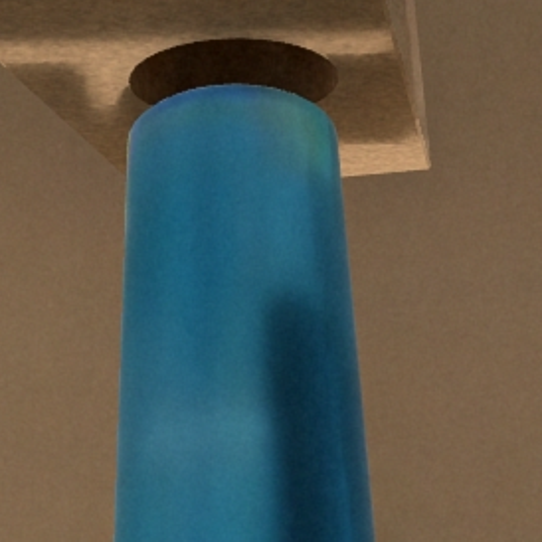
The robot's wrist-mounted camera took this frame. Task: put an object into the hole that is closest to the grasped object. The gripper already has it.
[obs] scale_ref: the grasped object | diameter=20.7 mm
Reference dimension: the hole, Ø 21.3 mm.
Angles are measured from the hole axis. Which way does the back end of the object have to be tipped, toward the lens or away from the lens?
Away from the lens
